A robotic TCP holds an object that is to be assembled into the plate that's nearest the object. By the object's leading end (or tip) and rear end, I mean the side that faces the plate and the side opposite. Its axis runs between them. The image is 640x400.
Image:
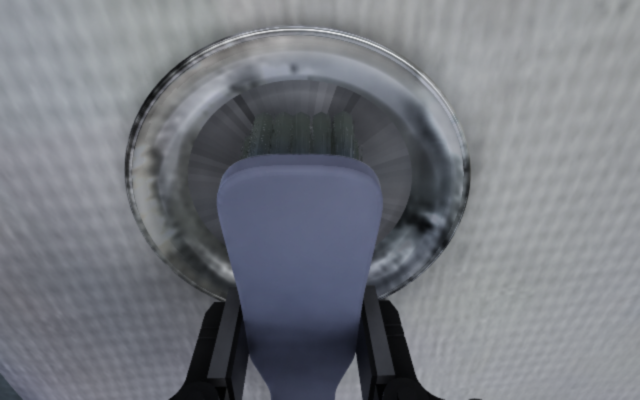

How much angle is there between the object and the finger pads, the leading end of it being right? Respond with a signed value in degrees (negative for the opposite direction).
0

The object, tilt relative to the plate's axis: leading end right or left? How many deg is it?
0°

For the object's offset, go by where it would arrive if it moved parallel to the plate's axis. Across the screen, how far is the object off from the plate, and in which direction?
1.1 mm to the right

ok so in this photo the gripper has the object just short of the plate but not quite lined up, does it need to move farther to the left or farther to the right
farther to the left

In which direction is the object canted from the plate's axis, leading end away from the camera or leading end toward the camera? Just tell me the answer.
toward

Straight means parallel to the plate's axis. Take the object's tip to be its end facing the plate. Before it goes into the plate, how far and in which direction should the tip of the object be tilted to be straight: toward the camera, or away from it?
9° away from the camera

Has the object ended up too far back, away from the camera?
No

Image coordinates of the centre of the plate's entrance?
(300, 208)

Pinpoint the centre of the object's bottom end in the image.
(303, 220)

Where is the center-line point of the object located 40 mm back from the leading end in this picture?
(302, 325)

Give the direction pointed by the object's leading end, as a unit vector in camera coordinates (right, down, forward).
[-0.02, -0.69, 0.73]

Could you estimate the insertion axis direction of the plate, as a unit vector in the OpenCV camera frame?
[-0.04, -0.56, 0.83]

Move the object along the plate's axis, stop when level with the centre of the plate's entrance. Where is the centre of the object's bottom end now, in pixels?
(303, 193)
